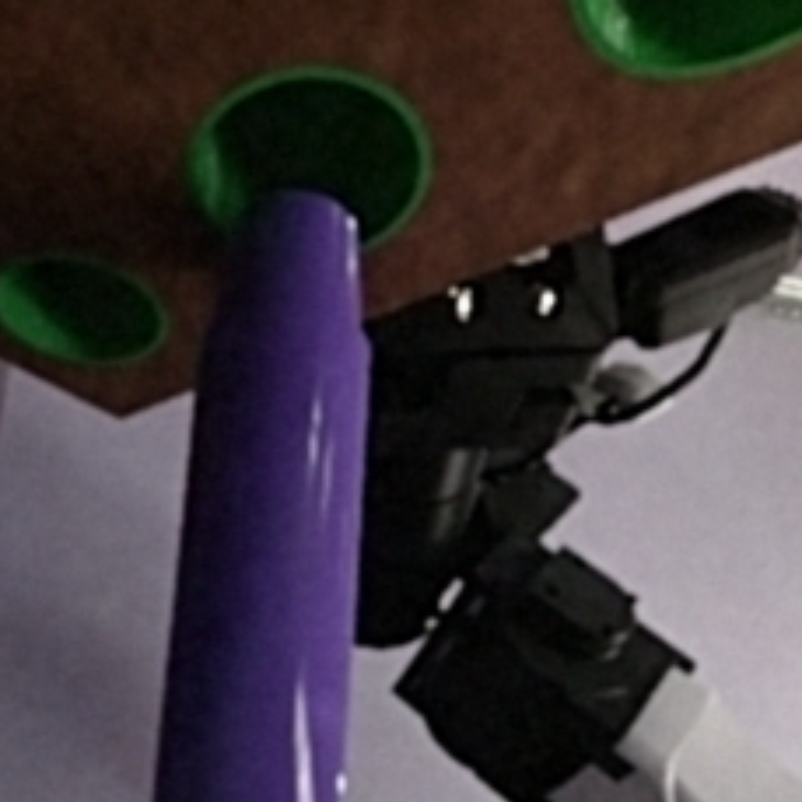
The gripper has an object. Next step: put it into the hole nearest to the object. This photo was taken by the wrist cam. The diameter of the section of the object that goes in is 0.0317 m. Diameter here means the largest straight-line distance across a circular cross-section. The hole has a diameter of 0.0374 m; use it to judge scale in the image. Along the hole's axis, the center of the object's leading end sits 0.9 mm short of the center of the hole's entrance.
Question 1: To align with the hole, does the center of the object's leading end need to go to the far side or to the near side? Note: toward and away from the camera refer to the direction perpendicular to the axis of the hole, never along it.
near side
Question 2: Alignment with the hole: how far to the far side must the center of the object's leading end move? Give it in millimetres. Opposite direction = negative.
-12
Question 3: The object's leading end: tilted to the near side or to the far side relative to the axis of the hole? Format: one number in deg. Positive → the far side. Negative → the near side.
0
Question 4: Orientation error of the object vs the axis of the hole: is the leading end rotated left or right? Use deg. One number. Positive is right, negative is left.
1
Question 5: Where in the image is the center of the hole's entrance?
[306, 181]
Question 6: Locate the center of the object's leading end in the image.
[292, 236]
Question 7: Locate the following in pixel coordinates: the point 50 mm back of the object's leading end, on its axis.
[272, 496]
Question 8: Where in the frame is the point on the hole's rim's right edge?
[418, 182]
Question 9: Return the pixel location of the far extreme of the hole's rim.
[301, 257]
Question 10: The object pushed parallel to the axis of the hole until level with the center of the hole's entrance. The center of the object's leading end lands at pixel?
[293, 231]
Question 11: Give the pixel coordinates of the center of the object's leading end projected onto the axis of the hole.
[306, 186]
